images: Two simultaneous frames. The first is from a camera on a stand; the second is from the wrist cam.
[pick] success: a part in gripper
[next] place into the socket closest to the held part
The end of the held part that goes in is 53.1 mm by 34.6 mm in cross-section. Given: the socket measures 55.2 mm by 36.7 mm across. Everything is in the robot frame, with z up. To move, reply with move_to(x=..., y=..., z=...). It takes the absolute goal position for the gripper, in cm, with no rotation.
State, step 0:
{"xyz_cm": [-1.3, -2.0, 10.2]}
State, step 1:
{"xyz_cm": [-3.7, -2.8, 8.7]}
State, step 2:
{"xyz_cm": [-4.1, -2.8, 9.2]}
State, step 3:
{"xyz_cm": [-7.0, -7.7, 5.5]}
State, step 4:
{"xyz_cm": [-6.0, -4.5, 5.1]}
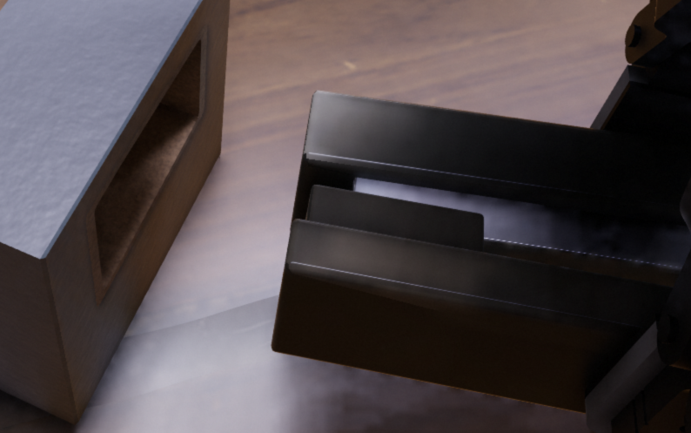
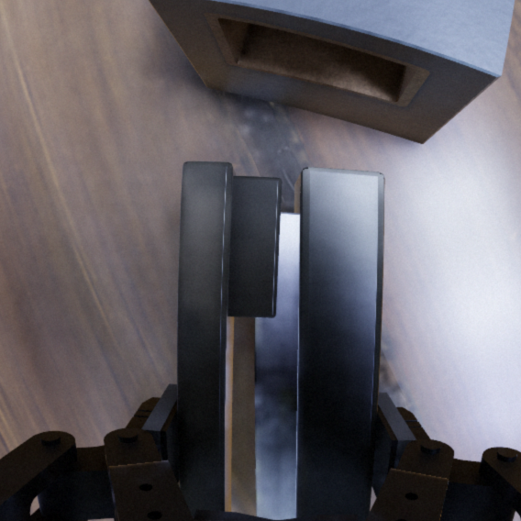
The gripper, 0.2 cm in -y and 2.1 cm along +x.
move_to(x=-3.9, y=-4.7, z=5.1)

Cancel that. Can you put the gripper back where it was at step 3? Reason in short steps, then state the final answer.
Now at [-6.0, -4.5, 5.1]
Move by [-1.0, -3.2, 0.4]
x: -6.0 - 1.0 = -7.0
y: -4.5 - 3.2 = -7.7
z: 5.1 + 0.4 = 5.5
Final answer: move_to(x=-7.0, y=-7.7, z=5.5)
